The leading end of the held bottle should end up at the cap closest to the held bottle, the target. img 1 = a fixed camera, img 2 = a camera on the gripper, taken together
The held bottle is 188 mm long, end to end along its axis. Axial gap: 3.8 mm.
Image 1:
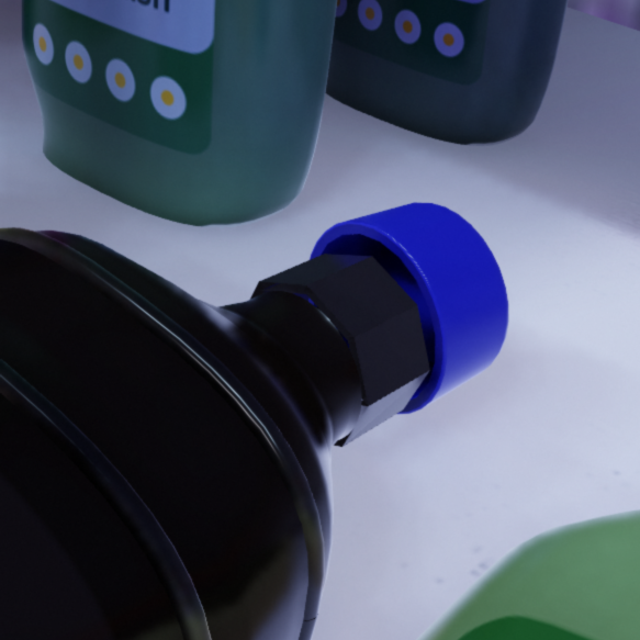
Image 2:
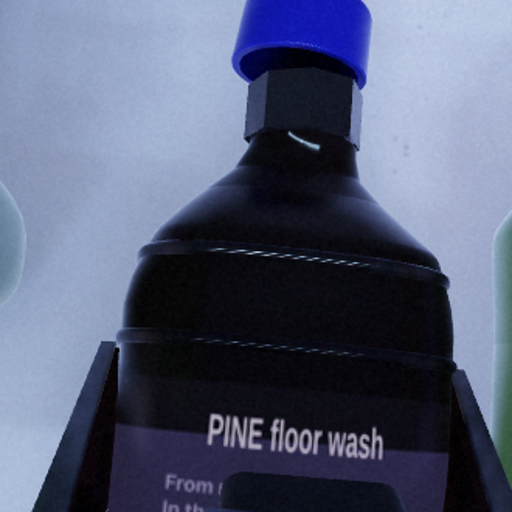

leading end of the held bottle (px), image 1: [364, 331]
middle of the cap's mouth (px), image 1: [371, 319]
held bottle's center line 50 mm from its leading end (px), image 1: [84, 473]
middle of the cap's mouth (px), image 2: [298, 74]
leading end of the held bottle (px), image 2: [305, 90]
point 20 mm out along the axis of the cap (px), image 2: [284, 153]
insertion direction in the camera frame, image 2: [0.17, -0.97, 0.17]
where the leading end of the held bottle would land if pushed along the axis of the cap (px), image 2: [308, 75]
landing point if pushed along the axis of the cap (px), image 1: [382, 323]
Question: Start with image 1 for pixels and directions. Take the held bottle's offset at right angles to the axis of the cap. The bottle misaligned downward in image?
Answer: Yes
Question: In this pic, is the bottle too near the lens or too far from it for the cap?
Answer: Too near
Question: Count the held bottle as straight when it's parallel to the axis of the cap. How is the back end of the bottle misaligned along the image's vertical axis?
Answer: Tilted down
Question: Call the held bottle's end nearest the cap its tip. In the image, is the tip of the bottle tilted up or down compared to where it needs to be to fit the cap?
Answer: up
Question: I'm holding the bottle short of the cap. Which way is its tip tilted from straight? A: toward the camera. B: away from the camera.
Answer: B
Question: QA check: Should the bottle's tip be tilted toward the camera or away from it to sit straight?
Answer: The tip should be tilted 4° toward the camera.
